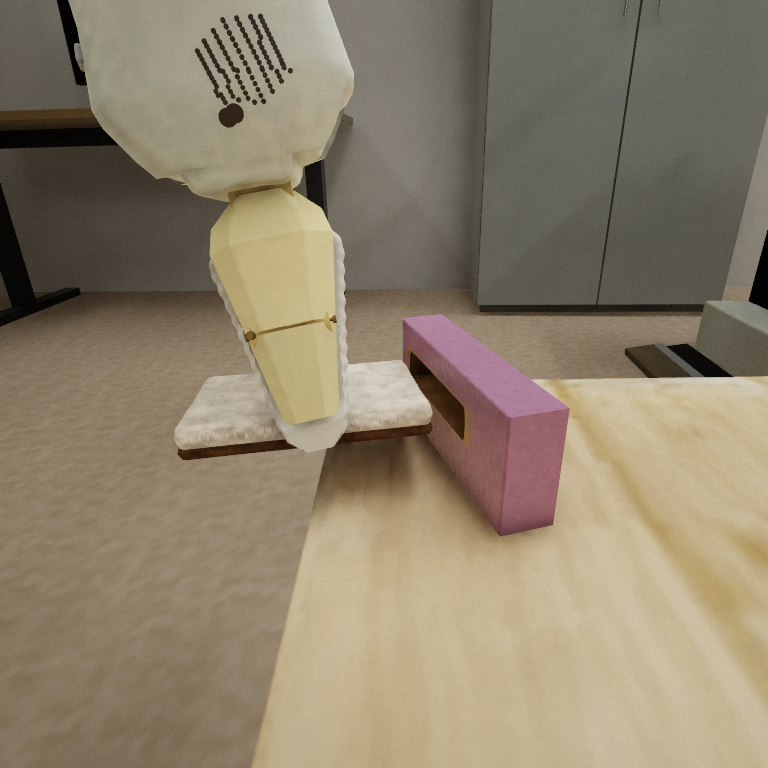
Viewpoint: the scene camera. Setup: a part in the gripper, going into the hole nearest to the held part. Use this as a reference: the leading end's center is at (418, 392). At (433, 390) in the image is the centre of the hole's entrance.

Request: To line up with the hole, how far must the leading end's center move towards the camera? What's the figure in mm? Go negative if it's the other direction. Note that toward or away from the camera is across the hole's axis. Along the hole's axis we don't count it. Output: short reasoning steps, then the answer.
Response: Leading end at (418, 392), hole at (433, 390)
Gap along the axis ≈ 7.9 mm
Pushed straight in, it lands at (433, 390)
Its miss has a component of 0.1 px nearer to the camera
Scale that way ≈ 0.68 px/mm
Offset = 0.1 / 0.68 = 0.1 mm
Answer: -0.1
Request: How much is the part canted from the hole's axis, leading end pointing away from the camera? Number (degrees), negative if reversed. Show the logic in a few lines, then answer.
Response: If it were straight, the part would be seen about 73° from end-on
It's seen about 80° from end-on
Its tail end leans 80 - 73 = 7° further from the camera, so its leading end points nearer to the camera
Answer: -7
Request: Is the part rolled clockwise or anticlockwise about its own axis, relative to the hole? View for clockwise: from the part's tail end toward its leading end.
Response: Anticlockwise
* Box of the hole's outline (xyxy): [409, 349, 465, 442]
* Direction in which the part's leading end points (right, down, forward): [0.99, -0.09, 0.12]
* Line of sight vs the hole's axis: 71°
